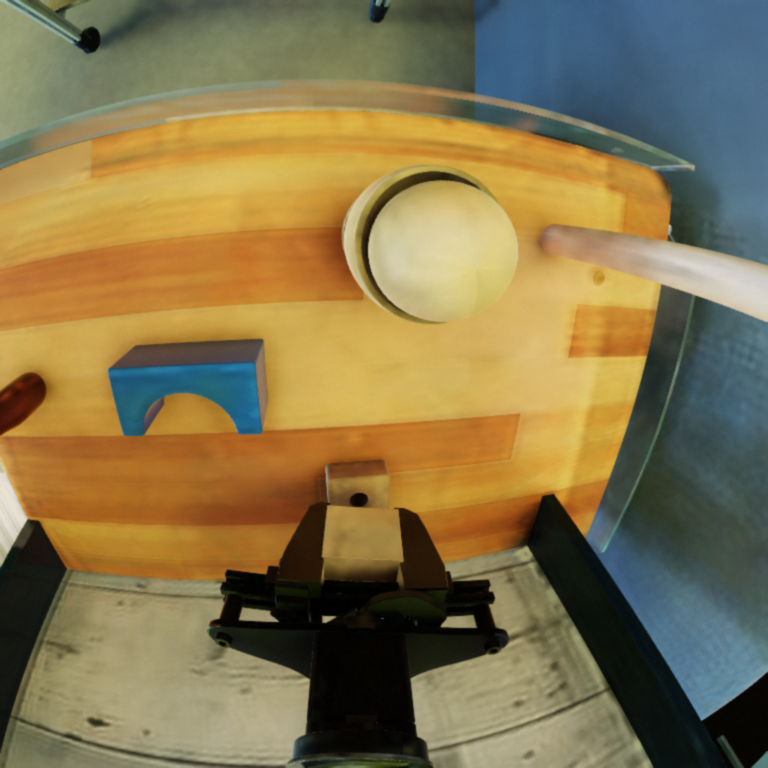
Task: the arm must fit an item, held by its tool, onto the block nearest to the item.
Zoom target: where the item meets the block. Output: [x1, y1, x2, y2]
[270, 450, 430, 610]
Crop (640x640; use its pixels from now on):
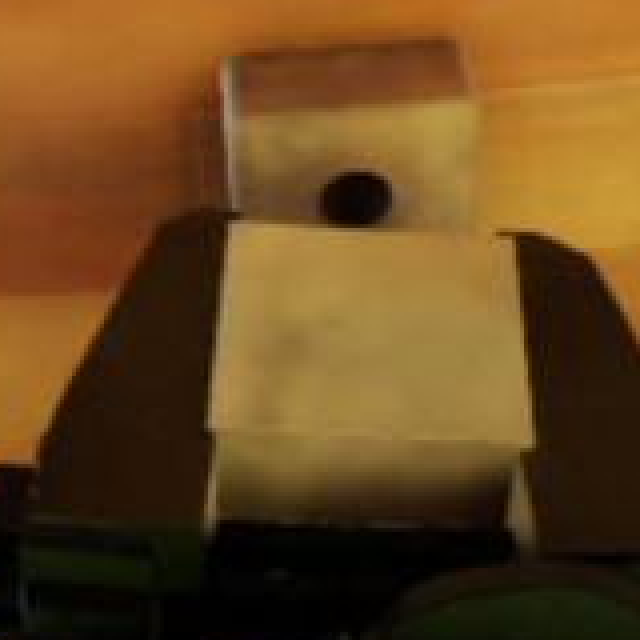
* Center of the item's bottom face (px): (363, 324)
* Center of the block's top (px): (357, 205)
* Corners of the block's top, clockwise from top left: (226, 120), (484, 99), (477, 279), (240, 302)
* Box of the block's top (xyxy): [226, 99, 484, 302]
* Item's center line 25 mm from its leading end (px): (362, 501)
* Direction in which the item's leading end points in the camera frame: [-0.04, -0.41, 0.91]
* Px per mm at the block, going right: 8.2
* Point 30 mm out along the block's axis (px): (394, 383)
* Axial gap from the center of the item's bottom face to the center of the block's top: 23.2 mm
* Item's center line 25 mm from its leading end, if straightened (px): (398, 499)
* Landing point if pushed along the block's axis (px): (337, 190)

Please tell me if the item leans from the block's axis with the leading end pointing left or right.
Right

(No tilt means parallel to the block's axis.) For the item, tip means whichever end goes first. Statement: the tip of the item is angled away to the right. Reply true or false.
true

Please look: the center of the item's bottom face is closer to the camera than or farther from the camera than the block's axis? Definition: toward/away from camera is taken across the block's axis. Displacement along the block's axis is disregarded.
Closer

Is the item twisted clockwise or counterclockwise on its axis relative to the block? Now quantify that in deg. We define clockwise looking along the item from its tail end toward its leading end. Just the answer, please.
Clockwise, 4°

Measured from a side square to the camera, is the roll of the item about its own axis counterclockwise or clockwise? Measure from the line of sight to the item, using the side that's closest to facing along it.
Clockwise
